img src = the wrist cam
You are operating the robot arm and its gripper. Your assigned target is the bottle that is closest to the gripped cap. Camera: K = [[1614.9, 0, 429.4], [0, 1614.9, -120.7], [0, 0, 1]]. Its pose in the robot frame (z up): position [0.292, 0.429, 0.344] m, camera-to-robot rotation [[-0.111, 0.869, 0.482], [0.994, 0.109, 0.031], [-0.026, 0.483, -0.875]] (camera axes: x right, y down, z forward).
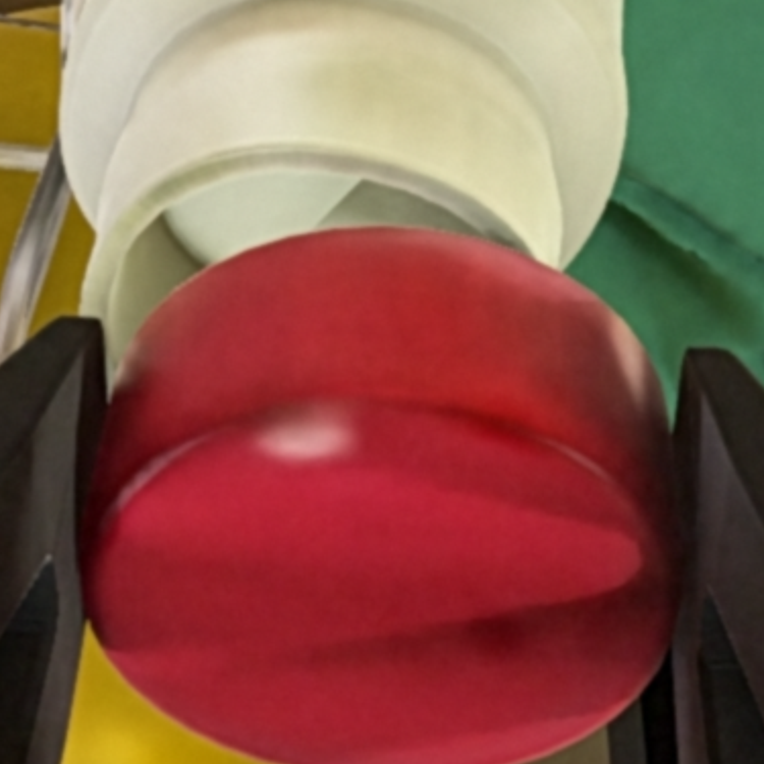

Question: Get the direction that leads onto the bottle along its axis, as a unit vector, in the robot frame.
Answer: [0.00, 0.00, -1.00]
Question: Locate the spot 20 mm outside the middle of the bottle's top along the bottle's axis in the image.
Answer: (286, 594)
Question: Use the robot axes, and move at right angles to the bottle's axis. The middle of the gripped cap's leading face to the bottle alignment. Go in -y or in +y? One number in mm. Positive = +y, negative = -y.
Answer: -5.7
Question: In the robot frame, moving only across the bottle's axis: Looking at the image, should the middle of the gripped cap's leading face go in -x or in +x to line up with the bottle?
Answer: -x
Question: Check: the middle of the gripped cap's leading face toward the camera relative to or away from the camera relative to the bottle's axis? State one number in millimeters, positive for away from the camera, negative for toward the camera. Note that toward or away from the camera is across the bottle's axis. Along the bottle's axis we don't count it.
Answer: 6.0
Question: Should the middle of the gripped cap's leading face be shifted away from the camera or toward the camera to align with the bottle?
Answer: toward
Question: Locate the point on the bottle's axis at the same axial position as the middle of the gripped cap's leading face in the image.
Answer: (313, 364)
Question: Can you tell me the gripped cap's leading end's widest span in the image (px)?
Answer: 556 px
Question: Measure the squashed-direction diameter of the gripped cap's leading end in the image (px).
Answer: 388 px
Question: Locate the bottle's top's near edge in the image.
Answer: (330, 147)
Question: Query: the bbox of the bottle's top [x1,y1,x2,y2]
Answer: [75, 147, 558, 505]
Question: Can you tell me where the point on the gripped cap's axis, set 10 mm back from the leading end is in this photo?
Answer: (381, 560)
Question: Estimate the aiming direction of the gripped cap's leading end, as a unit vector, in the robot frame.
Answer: [-0.02, 0.00, -1.00]
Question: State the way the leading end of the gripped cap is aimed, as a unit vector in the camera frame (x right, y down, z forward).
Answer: [0.03, -0.50, 0.87]
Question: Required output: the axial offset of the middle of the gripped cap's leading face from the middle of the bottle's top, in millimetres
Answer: 2.3 mm
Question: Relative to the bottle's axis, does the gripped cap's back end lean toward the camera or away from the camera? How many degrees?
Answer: away, 1 deg
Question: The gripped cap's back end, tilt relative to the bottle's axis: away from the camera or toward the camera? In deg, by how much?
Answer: away, 1 deg
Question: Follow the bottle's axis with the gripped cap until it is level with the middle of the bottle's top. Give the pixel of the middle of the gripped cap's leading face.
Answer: (391, 409)
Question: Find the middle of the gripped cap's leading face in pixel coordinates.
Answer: (389, 435)
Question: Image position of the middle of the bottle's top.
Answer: (316, 339)
